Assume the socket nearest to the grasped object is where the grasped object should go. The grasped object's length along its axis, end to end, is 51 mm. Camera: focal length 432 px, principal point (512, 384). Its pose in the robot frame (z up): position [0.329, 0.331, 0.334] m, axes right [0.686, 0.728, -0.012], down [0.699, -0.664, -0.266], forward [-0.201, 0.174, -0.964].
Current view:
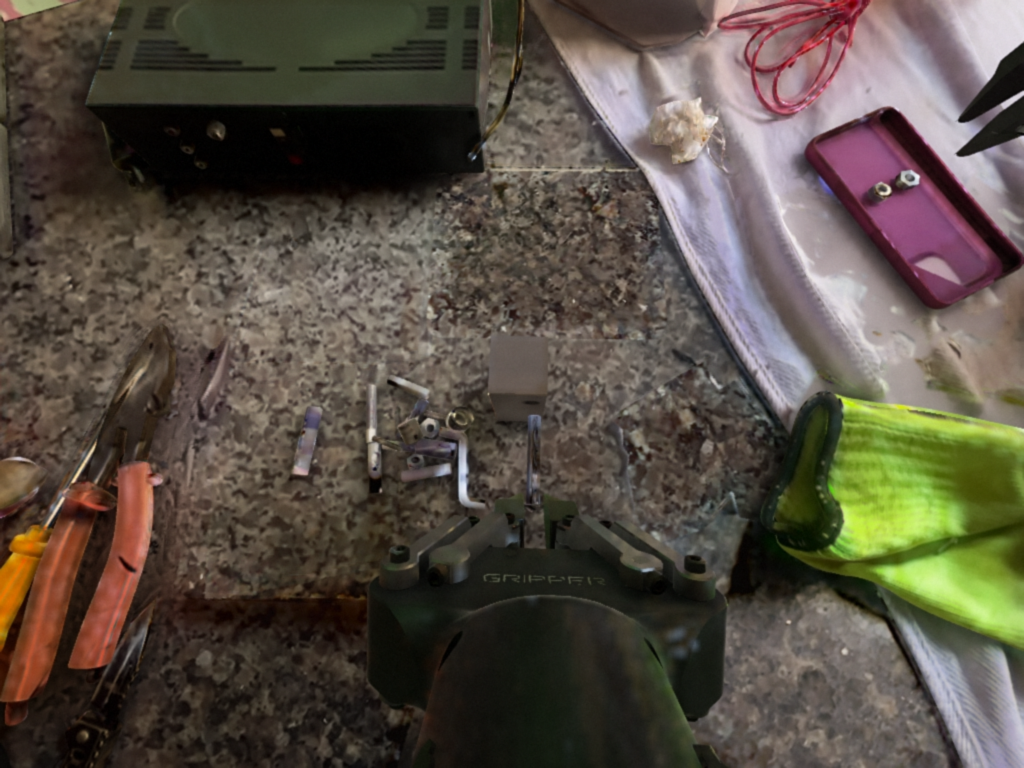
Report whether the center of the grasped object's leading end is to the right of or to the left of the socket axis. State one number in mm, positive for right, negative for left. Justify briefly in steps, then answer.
Leading end at (534, 416), socket at (531, 402)
Gap along the axis ≈ 6.8 mm
Pushed straight in, it lands at (534, 403)
Its miss has a component of 4.0 px right
Scale that way ≈ 1.82 px/mm
Offset = 4.0 / 1.82 = 2.2 mm
Answer: 2.2
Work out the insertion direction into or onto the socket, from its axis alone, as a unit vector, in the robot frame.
[-0.70, 0.71, 0.00]
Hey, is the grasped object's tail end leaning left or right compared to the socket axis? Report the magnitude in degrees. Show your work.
Leading end at (534, 416)
50 mm back along its center line: (532, 510)
If it were straight, that would be at (532, 510)
The difference has a component of 0.6 px right
At about 1.93 px/mm, that's 0.6 / 1.93 = 0.3 mm
Its tail end leans asin(0.3 / 50) = 0° that way
Answer: 0°
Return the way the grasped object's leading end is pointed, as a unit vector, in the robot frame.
[-0.70, 0.71, 0.01]
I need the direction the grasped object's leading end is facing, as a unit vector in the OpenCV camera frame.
[0.03, -0.97, 0.26]
